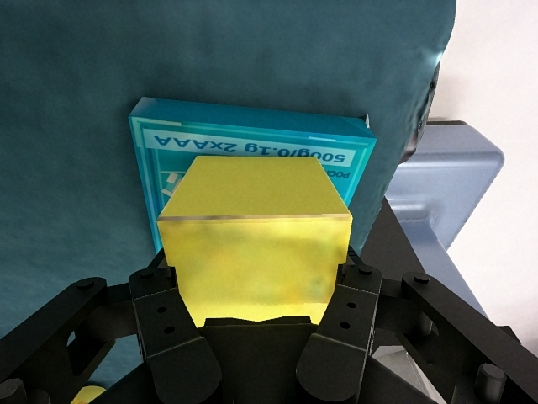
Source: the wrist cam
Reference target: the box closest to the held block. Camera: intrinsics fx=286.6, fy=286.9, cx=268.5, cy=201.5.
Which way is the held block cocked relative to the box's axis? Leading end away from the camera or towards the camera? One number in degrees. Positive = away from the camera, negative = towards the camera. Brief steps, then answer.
Leading end at (257, 207)
50 mm back along its center line: (257, 257)
If it were straight, that would be at (258, 275)
The difference has a component of 15.3 px towards the camera
At about 1.21 px/mm, that's 15.3 / 1.21 = 12.6 mm
Its rear end leans asin(12.6 / 50) = 15° that way, so its leading end points away from the camera
Final answer: +15
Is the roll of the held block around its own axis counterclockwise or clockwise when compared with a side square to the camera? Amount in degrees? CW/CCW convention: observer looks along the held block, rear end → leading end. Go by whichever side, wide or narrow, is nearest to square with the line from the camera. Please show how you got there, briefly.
Across its leading end, its midline runs from (201, 208) to (311, 207)
Square to the camera, that would run from (201, 208) to (311, 207)
So it's rolled about 0°
Final answer: 0°
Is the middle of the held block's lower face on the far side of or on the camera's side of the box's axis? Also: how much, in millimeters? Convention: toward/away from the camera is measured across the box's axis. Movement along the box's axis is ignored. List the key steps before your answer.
Leading end at (257, 207), box at (247, 228)
Gap along the axis ≈ 10.7 mm
Pushed straight on, it lands at (256, 196)
Its miss has a component of 31.6 px towards the camera
Scale that way ≈ 1.03 px/mm
Offset = 31.6 / 1.03 = 30.7 mm
Final answer: 30.7 mm to the camera's side
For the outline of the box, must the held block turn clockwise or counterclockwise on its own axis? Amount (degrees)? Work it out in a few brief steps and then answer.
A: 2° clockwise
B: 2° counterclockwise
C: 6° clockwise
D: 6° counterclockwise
Across its leading end, its midline runs from (201, 208) to (311, 207)
Matched to the box, that would run from (201, 203) to (311, 212)
So it's rolled about 6° counterclockwise
Final answer: C
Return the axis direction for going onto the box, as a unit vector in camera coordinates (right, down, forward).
[-0.05, -0.67, 0.74]
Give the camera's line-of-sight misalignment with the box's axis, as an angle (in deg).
47
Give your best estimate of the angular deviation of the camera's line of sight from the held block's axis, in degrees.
28
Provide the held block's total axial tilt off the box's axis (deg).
15
